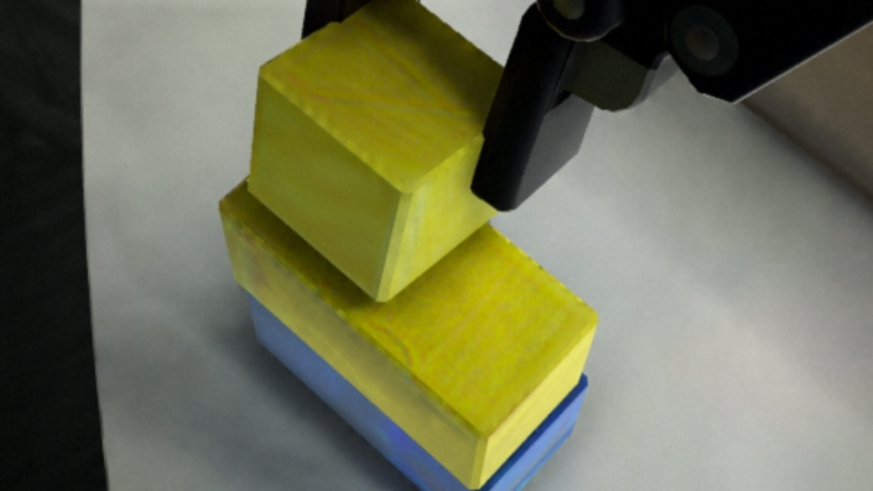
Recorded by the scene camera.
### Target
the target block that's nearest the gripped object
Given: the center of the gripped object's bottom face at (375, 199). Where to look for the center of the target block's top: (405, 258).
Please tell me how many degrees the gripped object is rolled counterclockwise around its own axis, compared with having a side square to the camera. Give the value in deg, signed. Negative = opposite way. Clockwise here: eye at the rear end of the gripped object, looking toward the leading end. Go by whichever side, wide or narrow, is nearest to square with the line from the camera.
-34
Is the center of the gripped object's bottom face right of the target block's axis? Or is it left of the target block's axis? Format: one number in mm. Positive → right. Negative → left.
-5
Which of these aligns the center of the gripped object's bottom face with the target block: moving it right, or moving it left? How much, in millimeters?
Right, 5 mm
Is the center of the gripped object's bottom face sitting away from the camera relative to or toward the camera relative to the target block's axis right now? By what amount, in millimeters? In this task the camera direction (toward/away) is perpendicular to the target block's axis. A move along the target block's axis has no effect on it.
Away, 8 mm
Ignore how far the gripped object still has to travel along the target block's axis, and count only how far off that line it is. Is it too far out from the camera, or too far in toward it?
Too far out from the camera, 8 mm.
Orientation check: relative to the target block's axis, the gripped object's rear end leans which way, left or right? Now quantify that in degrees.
Right, 8°
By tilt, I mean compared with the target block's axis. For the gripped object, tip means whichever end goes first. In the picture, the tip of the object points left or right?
left
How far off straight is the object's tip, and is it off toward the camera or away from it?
11°, toward the camera
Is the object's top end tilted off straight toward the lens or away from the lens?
Away from the lens, 11 degrees.
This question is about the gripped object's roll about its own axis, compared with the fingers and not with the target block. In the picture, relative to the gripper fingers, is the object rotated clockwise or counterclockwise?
It's rotated clockwise.
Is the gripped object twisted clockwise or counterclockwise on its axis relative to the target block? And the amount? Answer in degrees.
0°
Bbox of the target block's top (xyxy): [211, 95, 605, 442]
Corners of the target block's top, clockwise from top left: (211, 202), (336, 95), (605, 316), (483, 442)
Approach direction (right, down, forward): [-0.03, 0.44, 0.90]
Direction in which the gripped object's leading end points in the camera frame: [-0.17, 0.59, 0.79]
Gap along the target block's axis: 6 mm
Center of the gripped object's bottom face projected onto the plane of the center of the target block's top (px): (376, 216)
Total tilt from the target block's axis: 13°
